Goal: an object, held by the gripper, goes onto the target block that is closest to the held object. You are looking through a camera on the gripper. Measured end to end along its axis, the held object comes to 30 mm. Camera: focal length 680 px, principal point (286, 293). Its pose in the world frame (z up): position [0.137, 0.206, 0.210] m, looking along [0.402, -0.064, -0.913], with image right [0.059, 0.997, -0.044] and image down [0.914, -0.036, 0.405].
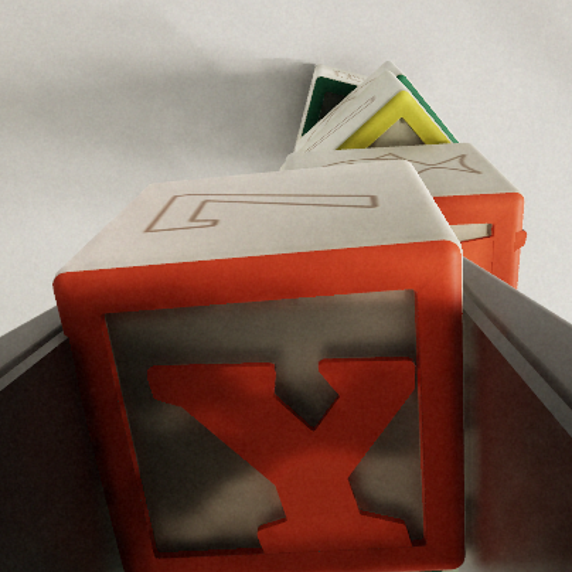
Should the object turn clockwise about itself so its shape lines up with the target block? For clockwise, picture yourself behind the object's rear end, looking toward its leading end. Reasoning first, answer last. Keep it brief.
Across its leading end, its midline runs from (167, 303) to (417, 283)
Matched to the target block, that would run from (166, 297) to (417, 289)
So it's rolled about 3° counterclockwise
So: yes

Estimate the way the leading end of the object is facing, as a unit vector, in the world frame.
[0.03, 0.00, -1.00]

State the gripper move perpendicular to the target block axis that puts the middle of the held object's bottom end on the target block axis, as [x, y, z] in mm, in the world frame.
[5.6, 13.8, 0.0]

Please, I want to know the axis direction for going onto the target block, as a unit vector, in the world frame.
[0.00, 0.00, -1.00]

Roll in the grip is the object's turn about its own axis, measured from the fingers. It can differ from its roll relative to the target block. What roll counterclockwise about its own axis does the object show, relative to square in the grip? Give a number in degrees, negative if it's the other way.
2

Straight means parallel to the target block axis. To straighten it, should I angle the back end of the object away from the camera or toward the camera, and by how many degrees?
Away from the camera, 2 degrees

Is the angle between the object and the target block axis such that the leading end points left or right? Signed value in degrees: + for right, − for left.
0

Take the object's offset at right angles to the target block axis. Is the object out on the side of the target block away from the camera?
No

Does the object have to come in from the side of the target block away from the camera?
No

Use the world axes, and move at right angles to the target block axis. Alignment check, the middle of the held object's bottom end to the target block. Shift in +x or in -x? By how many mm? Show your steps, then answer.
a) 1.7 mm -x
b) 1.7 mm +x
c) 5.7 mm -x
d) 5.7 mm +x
Move right ≈ 13.4 mm, along [-0.06, 1.00, 0.00]
Move away from the camera ≈ 6.5 mm, along [1.00, 0.06, 0.00]
x: 13.4 × -0.06 + 6.5 × 1.0 = 5.7 mm
So: d

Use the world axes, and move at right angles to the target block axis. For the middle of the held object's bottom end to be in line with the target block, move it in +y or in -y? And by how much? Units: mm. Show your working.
Move right ≈ 13.4 mm, along [-0.06, 1.00, 0.00]
Move away from the camera ≈ 6.5 mm, along [1.00, 0.06, 0.00]
y: 13.4 × 1.0 + 6.5 × 0.06 = 13.8 mm
So: +y, 13.8 mm
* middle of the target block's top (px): (400, 311)
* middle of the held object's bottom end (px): (290, 293)
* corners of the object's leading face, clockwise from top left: (144, 181), (412, 155), (421, 394), (186, 409)
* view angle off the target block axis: 26°

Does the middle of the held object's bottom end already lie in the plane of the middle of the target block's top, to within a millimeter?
no
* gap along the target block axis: 5.8 mm
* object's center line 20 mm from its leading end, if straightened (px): (281, 380)
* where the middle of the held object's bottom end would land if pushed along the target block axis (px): (291, 274)
